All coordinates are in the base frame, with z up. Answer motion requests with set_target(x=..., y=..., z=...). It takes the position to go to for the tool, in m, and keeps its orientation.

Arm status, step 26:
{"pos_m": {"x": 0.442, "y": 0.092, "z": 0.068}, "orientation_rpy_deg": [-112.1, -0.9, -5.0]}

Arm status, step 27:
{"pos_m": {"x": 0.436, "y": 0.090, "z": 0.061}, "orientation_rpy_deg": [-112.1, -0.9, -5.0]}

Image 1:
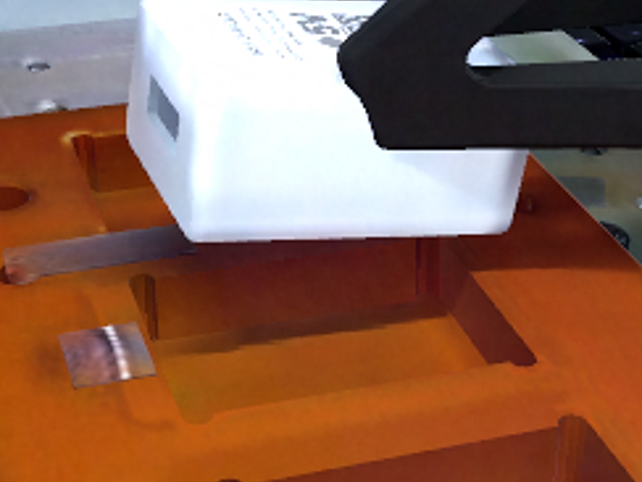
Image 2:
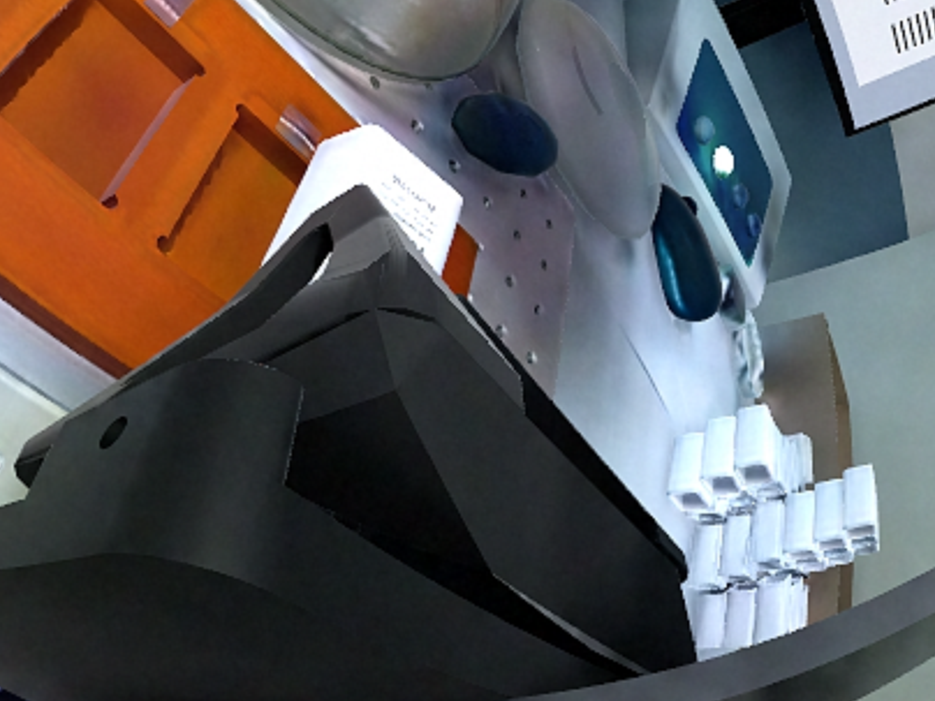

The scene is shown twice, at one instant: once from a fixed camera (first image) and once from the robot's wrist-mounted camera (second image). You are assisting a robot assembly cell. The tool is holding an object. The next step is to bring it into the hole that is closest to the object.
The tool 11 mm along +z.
set_target(x=0.436, y=0.090, z=0.072)
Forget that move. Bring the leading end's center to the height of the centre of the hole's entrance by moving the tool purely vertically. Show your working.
Now at {"x": 0.436, "y": 0.090, "z": 0.061}
Move by {"x": 0.000, "y": 0.000, "z": -0.011}
x: 0.436 + 0.000 = 0.436
y: 0.090 + 0.000 = 0.090
z: 0.061 - 0.011 = 0.050
Final answer: set_target(x=0.436, y=0.090, z=0.050)
